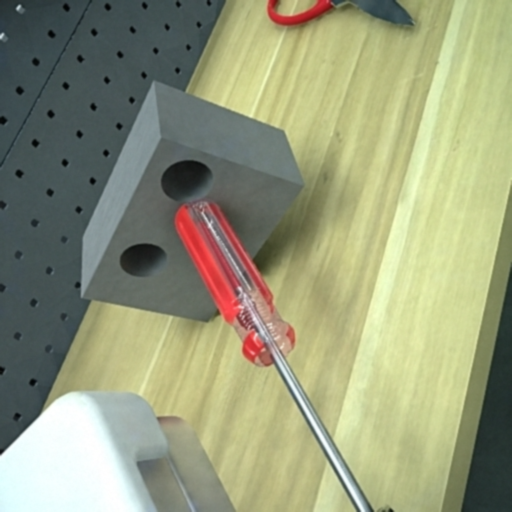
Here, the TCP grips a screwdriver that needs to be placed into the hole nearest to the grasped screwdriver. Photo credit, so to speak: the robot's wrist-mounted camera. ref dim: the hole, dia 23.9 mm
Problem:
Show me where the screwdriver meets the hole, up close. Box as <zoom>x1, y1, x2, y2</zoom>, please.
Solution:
<zoom>80, 100, 330, 350</zoom>
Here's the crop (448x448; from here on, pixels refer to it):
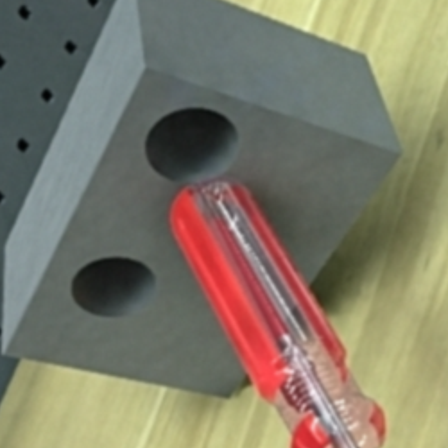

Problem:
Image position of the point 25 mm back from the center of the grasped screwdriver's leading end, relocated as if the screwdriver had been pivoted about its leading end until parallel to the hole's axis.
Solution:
[215, 265]

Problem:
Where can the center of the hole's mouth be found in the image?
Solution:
[192, 146]

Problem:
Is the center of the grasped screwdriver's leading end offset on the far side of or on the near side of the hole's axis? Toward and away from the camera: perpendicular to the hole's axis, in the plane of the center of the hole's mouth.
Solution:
Far side

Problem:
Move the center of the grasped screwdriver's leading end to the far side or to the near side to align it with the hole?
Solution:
Near side

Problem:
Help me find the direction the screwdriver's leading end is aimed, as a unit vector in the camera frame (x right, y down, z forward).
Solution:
[-0.43, -0.69, 0.59]

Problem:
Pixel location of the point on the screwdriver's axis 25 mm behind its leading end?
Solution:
[241, 264]

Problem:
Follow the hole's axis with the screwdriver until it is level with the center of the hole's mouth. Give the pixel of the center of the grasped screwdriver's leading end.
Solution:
[203, 195]

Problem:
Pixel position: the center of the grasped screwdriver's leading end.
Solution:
[204, 199]

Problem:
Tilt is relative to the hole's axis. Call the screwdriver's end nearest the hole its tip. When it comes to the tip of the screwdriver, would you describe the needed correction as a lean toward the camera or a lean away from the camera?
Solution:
Away

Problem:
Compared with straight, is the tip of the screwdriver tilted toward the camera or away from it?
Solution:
The tip is tilted 4° toward the camera.

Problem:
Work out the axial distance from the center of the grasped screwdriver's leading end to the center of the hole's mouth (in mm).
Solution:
2

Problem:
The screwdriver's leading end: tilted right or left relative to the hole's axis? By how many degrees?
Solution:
15 deg left

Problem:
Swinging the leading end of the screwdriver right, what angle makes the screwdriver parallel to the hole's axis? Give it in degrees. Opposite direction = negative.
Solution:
15

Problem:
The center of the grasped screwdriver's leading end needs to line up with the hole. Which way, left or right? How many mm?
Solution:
1 mm left

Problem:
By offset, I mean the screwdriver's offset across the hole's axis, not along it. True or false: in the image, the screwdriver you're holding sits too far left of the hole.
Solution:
False
